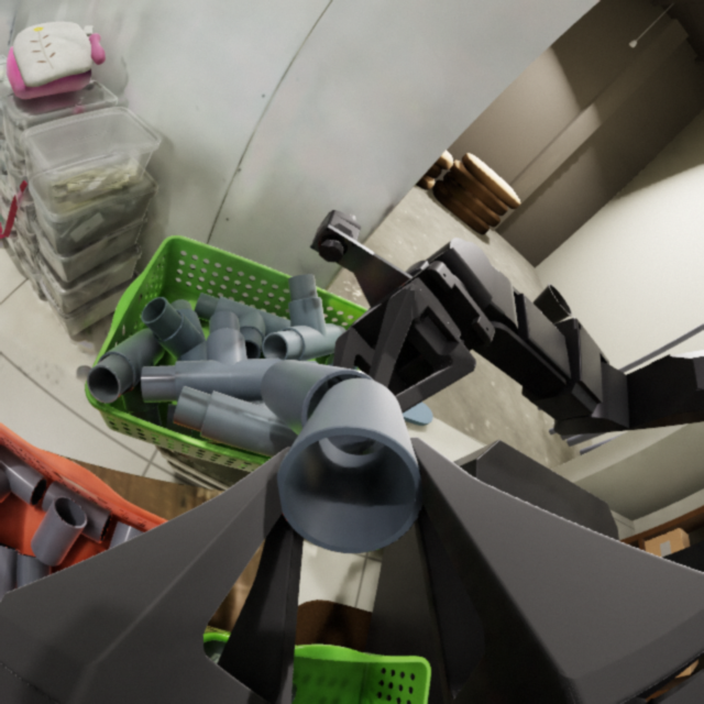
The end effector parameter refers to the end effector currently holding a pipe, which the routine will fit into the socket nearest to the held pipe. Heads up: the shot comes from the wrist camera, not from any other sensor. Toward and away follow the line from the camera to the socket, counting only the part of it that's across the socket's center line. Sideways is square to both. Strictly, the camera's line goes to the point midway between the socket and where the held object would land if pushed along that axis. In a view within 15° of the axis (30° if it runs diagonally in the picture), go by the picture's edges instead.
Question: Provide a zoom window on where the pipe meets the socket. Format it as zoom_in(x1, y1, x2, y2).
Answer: zoom_in(230, 210, 640, 620)
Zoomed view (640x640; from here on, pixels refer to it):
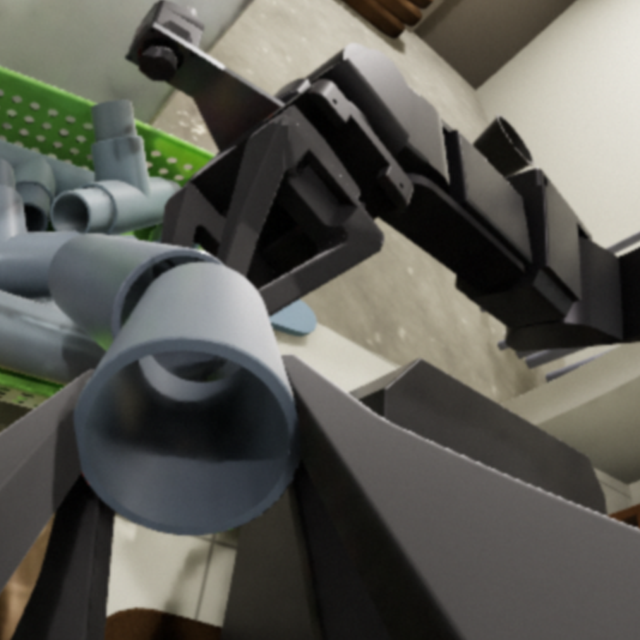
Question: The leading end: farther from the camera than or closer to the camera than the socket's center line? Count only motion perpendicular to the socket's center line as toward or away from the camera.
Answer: closer
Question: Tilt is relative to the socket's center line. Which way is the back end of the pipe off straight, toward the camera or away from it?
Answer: Toward the camera, by 24°.
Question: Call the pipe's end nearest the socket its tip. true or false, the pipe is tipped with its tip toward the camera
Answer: false
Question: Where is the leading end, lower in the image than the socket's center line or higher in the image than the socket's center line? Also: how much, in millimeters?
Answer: 0 mm
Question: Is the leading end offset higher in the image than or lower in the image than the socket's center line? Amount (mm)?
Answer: 0 mm
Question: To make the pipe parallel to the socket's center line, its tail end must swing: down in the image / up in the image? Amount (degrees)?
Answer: 16° up
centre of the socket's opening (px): [181, 320]
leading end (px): [201, 327]
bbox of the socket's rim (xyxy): [121, 257, 235, 380]
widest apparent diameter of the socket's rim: 125 px
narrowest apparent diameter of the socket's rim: 112 px
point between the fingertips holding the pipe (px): [193, 393]
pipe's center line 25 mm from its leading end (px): [196, 365]
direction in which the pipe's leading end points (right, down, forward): [0.06, -0.09, 0.99]
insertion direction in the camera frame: [-0.42, -0.02, 0.91]
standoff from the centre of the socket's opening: 18 mm
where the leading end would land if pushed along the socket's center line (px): [171, 314]
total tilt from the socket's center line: 28°
